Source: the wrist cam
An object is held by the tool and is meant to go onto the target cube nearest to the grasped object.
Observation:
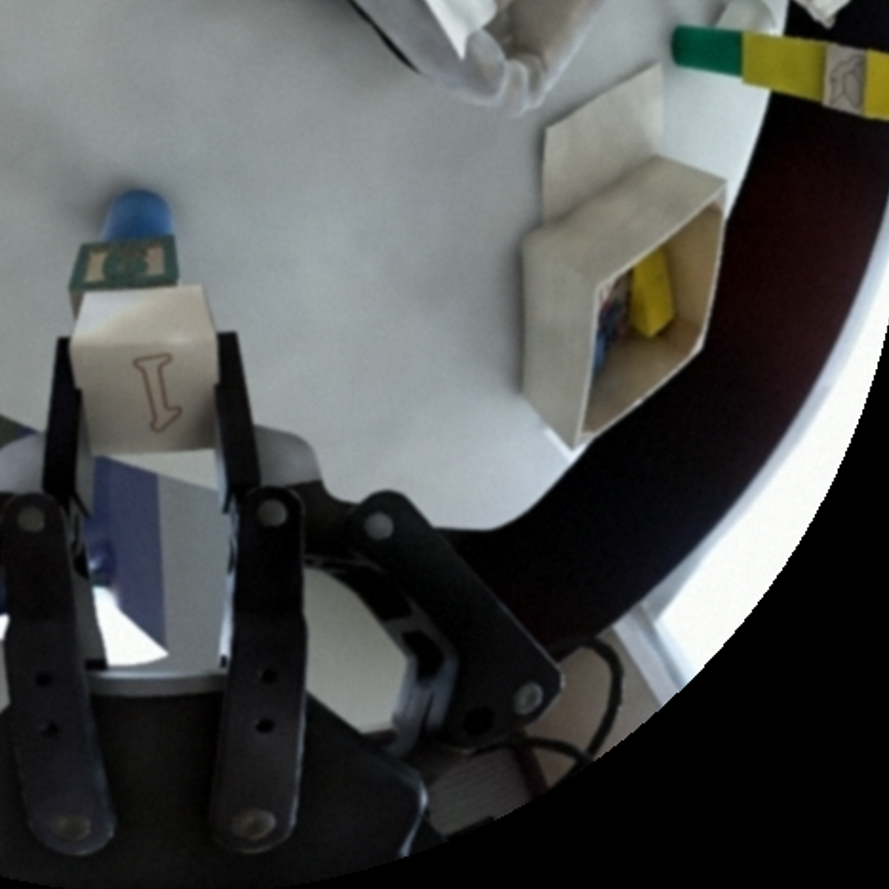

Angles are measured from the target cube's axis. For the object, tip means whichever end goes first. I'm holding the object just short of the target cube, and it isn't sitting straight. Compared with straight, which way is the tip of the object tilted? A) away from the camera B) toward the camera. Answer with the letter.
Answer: A
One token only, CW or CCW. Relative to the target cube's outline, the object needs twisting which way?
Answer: CCW
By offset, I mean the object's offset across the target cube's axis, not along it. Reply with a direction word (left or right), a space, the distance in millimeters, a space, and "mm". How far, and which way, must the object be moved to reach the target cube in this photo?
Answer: left 4.8 mm
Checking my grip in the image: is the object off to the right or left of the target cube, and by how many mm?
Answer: Right, 4.8 mm
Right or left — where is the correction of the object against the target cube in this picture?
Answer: Left
